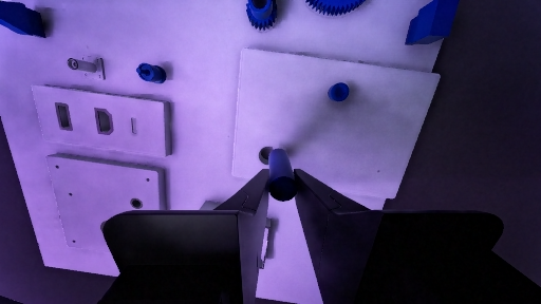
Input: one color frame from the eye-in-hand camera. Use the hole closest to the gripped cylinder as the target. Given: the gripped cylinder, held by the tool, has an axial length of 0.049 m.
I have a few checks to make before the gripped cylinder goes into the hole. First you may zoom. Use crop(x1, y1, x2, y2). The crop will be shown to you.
crop(220, 110, 330, 220)
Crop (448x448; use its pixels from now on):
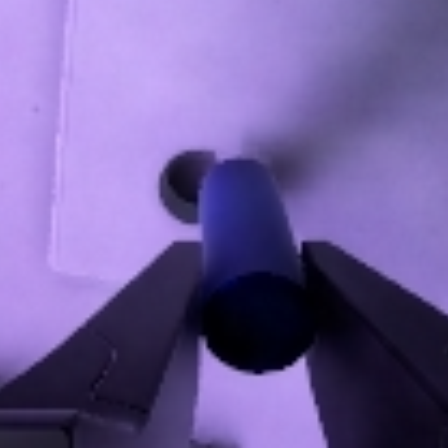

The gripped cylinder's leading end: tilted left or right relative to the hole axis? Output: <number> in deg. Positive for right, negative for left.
-4

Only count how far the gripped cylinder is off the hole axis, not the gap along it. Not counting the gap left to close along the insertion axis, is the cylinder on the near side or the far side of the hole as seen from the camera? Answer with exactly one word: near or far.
near

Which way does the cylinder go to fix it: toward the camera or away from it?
Away from the camera, 2 mm.
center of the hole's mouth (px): [198, 188]
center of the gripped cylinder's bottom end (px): [239, 193]
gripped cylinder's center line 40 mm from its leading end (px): [253, 291]
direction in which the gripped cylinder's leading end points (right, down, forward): [-0.01, -0.33, 0.94]
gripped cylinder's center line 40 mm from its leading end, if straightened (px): [238, 275]
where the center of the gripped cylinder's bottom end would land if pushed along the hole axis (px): [239, 181]
